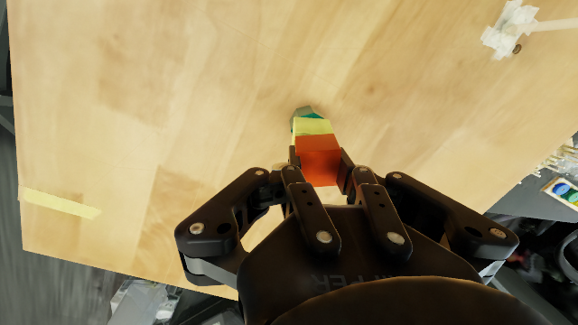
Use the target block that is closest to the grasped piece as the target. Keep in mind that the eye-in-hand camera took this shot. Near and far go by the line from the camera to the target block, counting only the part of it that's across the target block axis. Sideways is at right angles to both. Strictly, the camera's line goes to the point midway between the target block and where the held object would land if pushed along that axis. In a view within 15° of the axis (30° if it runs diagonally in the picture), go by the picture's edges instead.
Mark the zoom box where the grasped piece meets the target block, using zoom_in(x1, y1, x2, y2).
zoom_in(280, 110, 380, 210)
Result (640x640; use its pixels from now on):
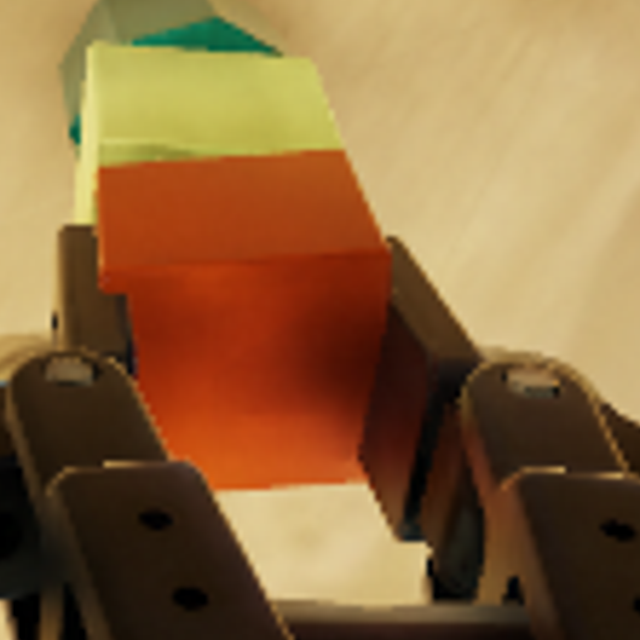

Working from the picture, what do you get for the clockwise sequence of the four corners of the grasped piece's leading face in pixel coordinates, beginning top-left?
[92, 162], [349, 144], [336, 353], [103, 370]

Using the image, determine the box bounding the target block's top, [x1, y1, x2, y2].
[77, 137, 352, 343]

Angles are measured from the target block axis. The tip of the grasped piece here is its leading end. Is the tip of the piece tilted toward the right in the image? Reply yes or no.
yes

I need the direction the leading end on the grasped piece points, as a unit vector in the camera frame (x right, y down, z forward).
[-0.03, -0.54, 0.84]

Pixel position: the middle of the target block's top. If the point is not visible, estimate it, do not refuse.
[211, 244]

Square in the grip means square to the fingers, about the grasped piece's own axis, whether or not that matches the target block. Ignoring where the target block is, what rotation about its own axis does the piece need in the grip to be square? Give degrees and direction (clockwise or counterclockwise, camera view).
7° clockwise

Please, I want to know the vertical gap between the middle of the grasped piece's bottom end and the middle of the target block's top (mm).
6.1 mm

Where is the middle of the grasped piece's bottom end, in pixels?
[221, 262]

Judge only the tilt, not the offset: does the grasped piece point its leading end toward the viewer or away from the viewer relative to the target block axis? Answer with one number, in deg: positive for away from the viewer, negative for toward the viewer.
-5

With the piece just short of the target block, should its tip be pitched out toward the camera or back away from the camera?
Back away from the camera

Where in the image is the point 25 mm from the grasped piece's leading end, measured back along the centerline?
[250, 367]

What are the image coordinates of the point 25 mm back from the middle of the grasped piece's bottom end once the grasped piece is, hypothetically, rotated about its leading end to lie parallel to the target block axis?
[254, 348]

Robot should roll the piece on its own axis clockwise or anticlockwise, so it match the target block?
clockwise

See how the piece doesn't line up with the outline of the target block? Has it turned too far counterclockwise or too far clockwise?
counterclockwise

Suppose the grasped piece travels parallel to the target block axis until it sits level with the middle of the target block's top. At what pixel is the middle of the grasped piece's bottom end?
[214, 244]

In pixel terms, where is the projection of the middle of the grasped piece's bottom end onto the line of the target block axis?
[218, 262]
